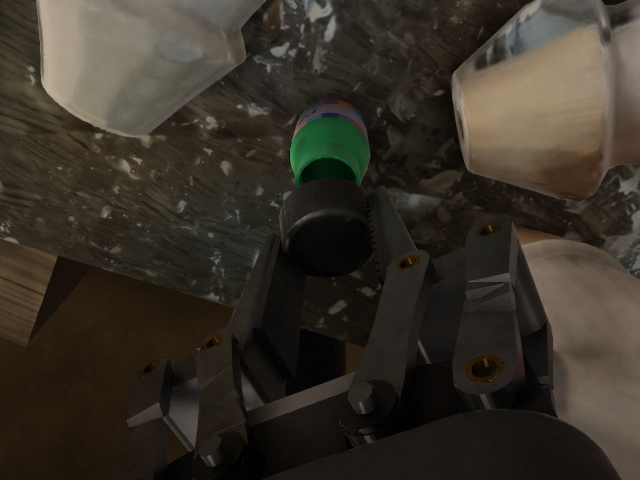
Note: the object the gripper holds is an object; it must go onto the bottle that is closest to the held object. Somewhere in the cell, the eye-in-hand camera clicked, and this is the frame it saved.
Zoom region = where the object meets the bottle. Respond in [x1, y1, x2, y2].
[230, 90, 420, 280]
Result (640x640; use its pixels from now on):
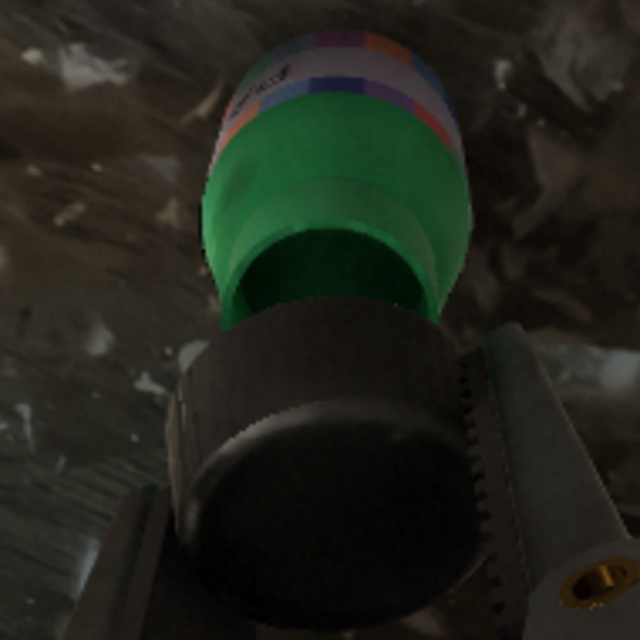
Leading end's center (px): (323, 421)
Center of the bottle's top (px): (329, 323)
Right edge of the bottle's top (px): (439, 330)
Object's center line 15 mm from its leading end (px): (340, 513)
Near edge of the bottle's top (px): (336, 217)
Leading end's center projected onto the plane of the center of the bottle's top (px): (330, 322)
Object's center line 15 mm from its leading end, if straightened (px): (320, 481)
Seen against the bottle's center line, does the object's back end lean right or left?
Right
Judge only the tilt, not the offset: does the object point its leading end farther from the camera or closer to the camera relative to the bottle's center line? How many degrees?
Closer, 15.8 degrees
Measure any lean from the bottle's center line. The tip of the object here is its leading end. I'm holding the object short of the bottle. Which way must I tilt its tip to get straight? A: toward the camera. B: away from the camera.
B
